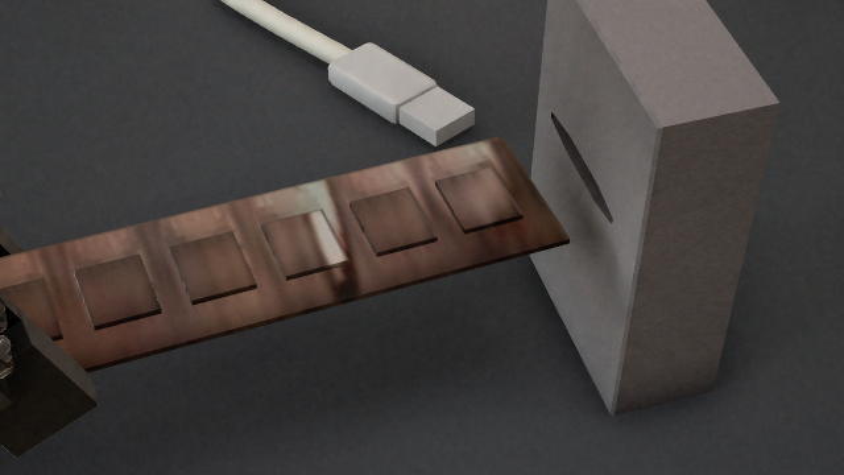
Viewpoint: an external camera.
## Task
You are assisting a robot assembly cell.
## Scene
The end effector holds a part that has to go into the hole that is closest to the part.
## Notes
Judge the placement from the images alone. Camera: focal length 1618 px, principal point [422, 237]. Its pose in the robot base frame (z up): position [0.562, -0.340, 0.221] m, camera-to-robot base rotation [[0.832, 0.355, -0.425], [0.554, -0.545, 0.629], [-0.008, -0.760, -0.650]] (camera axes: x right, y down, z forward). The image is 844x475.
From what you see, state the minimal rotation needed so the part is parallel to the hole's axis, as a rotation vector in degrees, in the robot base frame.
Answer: [1, -1, -4]
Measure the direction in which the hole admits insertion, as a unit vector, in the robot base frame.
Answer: [0.62, 0.78, 0.00]
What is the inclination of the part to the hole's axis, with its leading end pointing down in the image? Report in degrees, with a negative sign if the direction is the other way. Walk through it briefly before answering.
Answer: Leading end at [535, 187]
50 mm back along its center line: [262, 257]
If it were straight, that would be at [256, 247]
The difference has a component of 10.9 px down in the image
At about 6.0 px/mm, that's 10.9 / 6.0 = 1.8 mm
Its tail end leans asin(1.8 / 50) = 2° that way, so its leading end points up in the image
Final answer: -2
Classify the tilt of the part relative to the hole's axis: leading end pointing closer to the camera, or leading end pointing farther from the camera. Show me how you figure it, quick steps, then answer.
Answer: Leading end at [535, 187]
50 mm back along its center line: [262, 257]
If it were straight, that would be at [256, 247]
The difference has a component of 2.8 px closer to the camera
At about 0.79 px/mm, that's 2.8 / 0.79 = 3.5 mm
Its tail end leans asin(3.5 / 50) = 4° that way, so its leading end points farther from the camera
Final answer: farther
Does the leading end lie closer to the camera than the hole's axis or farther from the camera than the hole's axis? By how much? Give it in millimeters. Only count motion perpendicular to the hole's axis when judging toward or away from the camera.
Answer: farther, 1.6 mm
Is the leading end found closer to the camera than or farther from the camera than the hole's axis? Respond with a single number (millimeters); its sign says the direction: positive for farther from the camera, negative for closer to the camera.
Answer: 1.6
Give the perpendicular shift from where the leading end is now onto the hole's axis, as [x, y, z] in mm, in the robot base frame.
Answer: [-0.1, 0.1, 2.5]
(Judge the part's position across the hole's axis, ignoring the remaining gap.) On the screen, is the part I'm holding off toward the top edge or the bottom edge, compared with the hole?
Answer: bottom
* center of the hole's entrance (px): [580, 166]
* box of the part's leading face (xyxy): [502, 134, 570, 244]
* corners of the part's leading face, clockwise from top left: [502, 134], [570, 238], [569, 244], [502, 140]
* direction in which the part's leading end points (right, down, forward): [0.92, -0.24, 0.30]
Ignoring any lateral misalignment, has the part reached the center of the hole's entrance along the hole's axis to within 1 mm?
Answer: no
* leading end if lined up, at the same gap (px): [535, 176]
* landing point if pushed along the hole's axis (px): [580, 178]
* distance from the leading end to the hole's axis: 2.5 mm
